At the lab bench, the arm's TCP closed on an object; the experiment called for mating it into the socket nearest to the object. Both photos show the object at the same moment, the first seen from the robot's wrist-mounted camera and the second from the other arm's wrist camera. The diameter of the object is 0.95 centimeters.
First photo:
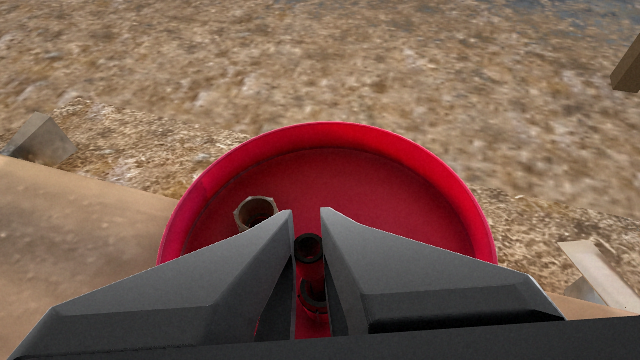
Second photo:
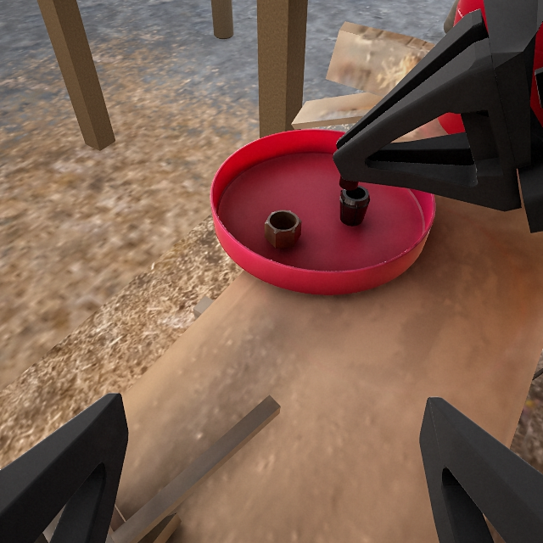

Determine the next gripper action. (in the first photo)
Swing the object's top 3.2° away from the viewer, pivoting on its leading end. Move the object 2.3 mm to the right and 4.5 mm toward the viewer. Then slide it straight in.
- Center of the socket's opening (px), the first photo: (321, 286)
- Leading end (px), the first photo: (311, 266)
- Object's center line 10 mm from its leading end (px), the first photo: (309, 254)
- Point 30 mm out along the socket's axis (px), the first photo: (316, 243)
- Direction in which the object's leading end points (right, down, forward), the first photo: [0.03, 0.55, 0.84]
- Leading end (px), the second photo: (348, 185)
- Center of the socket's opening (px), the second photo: (355, 192)
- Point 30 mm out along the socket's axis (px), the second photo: (364, 142)
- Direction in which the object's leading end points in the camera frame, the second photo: [-0.06, 0.66, 0.75]
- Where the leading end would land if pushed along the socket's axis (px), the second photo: (346, 194)
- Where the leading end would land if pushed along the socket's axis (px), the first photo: (312, 274)
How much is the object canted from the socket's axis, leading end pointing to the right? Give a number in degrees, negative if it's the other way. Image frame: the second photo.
-3.2
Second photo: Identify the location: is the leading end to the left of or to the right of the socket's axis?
Left
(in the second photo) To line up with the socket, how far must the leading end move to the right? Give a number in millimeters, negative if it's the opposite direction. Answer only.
4.4
